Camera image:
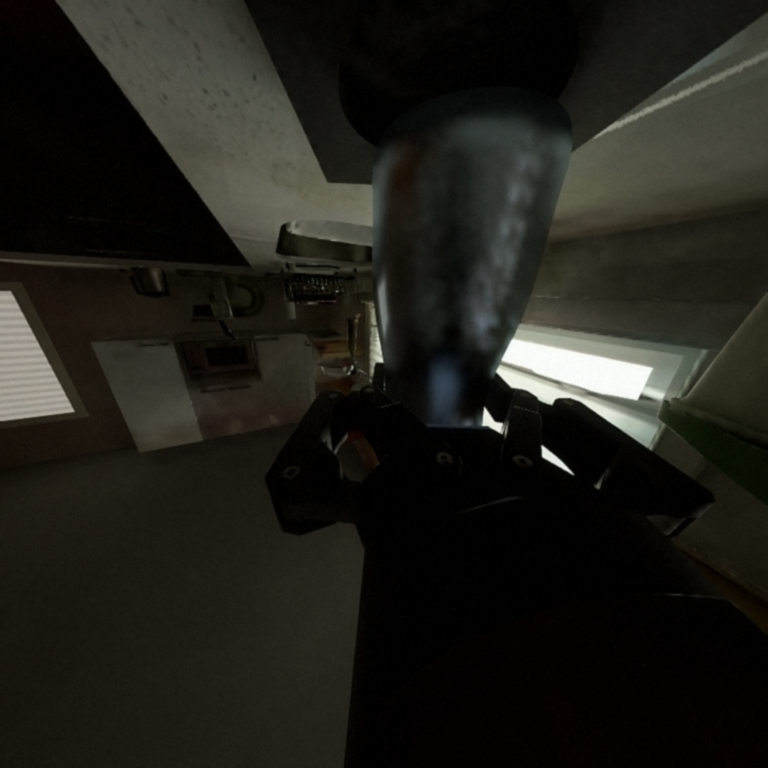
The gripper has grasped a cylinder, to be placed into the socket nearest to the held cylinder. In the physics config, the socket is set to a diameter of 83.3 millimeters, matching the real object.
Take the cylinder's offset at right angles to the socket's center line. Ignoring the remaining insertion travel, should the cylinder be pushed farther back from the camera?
No.
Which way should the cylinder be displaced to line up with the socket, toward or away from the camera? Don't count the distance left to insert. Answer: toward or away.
toward
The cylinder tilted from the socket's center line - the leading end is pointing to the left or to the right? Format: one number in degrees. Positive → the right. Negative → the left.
0.6
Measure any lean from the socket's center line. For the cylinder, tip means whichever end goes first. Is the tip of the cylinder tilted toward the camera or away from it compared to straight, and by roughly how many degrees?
Toward the camera, 5.7°
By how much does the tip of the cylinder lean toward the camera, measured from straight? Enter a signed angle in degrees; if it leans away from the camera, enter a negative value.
5.7°
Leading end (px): [466, 141]
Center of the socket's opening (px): [445, 104]
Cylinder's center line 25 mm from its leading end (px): [456, 211]
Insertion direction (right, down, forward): [0.03, -0.93, -0.37]
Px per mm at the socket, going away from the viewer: 1.9
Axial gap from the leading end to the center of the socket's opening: 7.2 mm
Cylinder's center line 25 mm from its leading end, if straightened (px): [457, 210]
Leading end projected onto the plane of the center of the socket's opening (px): [468, 119]
